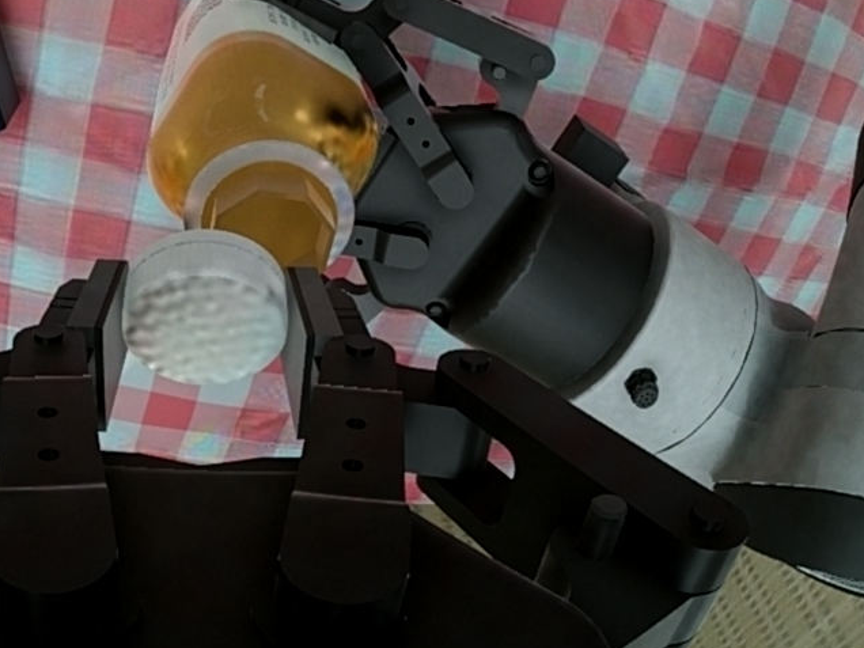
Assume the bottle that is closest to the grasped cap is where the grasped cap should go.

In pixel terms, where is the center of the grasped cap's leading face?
(205,291)
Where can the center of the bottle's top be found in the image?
(271,245)
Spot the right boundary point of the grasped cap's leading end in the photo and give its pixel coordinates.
(285,289)
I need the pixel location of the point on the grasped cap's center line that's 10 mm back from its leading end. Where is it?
(204,323)
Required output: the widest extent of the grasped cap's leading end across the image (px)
159 px
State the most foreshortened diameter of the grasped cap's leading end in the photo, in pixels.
117 px
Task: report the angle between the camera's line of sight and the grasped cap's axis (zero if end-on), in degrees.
43°
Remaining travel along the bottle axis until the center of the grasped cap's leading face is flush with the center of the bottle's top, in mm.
10.6 mm
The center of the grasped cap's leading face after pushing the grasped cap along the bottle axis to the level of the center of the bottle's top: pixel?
(206,264)
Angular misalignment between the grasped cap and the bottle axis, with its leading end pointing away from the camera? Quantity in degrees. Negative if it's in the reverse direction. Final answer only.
-5
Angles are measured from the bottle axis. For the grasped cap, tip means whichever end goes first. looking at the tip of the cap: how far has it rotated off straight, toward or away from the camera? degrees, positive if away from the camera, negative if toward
-5°
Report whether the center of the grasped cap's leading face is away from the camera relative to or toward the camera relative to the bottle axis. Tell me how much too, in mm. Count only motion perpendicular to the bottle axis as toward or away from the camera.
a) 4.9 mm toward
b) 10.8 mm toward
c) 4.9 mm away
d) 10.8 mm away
c
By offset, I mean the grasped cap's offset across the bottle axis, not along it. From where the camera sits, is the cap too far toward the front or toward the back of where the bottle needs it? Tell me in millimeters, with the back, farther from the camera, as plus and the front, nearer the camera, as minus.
+4.9 mm
